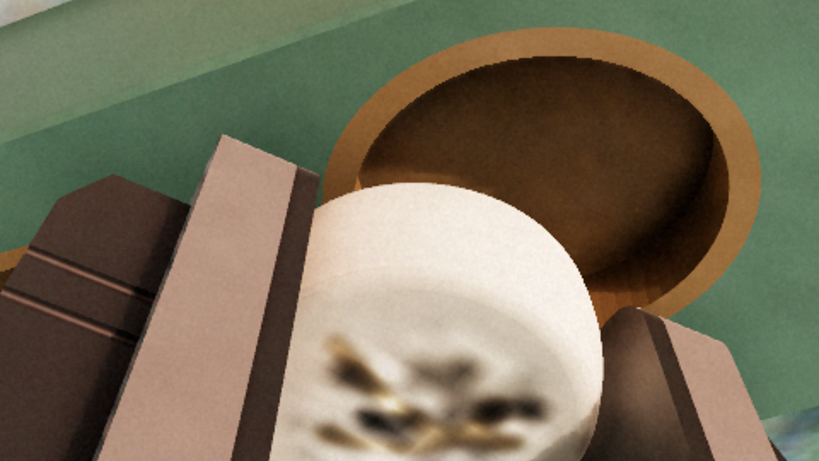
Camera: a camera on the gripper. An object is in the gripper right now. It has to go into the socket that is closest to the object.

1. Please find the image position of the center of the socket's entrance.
(541, 209)
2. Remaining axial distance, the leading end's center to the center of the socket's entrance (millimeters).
9.3 mm
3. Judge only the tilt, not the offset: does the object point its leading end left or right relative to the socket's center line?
right
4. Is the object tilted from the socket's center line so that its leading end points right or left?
right
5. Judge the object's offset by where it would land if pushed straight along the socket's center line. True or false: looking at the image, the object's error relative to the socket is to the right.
False
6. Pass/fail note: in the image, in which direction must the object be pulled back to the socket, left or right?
Right
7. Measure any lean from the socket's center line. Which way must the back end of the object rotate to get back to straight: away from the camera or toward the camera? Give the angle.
Away from the camera, 7°
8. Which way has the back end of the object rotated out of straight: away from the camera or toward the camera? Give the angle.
Toward the camera, 7°
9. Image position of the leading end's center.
(422, 313)
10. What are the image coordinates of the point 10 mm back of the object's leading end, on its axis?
(412, 416)
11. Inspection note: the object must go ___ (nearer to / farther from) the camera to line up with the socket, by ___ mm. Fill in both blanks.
Nearer to, 0.7 mm
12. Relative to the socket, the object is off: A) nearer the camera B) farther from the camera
B
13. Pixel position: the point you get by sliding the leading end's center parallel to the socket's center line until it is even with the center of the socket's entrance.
(420, 224)
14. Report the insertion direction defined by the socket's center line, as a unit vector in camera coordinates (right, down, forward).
[-0.03, -0.62, 0.79]
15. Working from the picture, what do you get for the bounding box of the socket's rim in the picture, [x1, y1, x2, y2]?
[354, 56, 728, 335]
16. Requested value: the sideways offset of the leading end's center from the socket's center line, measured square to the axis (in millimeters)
9.4
